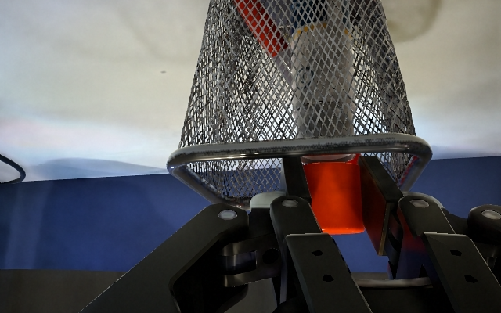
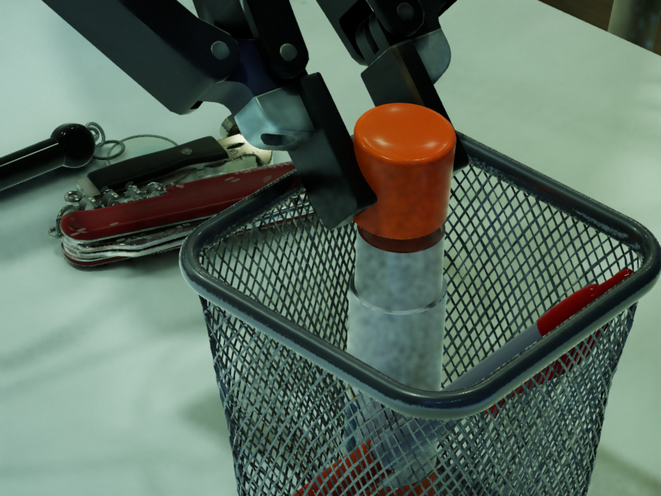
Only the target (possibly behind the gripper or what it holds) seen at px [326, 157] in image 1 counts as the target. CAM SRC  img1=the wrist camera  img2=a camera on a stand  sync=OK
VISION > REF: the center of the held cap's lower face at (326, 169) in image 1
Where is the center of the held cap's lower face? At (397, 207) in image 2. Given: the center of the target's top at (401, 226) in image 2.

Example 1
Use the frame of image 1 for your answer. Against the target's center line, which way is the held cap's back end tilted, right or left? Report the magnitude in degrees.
0°
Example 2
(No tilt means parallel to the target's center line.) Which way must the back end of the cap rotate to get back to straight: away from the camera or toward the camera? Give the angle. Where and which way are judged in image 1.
Toward the camera, 4°
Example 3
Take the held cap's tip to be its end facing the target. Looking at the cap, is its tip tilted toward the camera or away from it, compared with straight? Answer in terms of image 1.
toward
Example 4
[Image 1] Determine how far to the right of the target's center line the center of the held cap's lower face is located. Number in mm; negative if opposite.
-0.1
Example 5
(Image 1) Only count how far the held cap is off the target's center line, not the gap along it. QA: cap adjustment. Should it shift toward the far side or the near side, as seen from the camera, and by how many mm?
Far side, 1.7 mm
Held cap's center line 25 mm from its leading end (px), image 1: (329, 232)
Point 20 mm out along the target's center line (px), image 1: (328, 205)
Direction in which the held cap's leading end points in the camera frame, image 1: [0.00, -0.97, 0.23]
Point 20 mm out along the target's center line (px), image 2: (404, 164)
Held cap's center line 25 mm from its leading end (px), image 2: (405, 132)
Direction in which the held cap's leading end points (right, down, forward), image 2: [-0.07, 0.78, 0.63]
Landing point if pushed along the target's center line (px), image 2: (396, 224)
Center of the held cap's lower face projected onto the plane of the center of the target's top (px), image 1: (325, 156)
